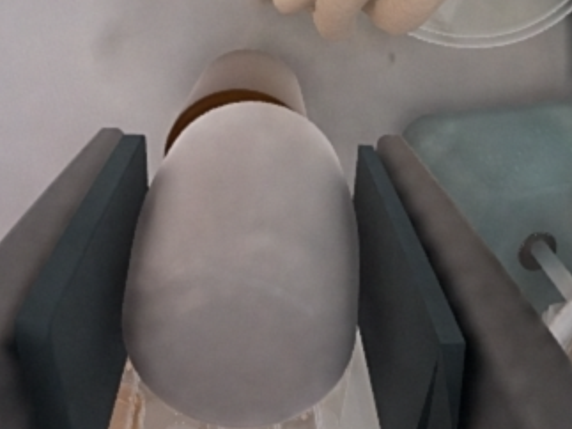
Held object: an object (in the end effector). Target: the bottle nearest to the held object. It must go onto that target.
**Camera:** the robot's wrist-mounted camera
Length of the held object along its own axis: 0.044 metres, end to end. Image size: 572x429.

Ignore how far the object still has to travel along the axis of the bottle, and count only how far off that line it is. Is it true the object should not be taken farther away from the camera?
No

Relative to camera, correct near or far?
Far

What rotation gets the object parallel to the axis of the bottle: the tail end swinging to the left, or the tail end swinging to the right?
Right

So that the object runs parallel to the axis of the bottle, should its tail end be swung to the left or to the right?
Right

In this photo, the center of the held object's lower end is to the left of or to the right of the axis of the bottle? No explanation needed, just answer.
Right
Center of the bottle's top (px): (240, 168)
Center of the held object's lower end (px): (252, 189)
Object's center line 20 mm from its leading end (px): (246, 247)
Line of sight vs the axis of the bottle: 20 degrees
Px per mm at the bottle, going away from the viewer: 4.6
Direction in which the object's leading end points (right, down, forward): [0.03, -0.39, 0.92]
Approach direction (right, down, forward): [0.00, -0.40, 0.92]
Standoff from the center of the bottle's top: 0.0236 m
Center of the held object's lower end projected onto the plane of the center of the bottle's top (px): (253, 144)
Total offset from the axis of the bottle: 0.0058 m
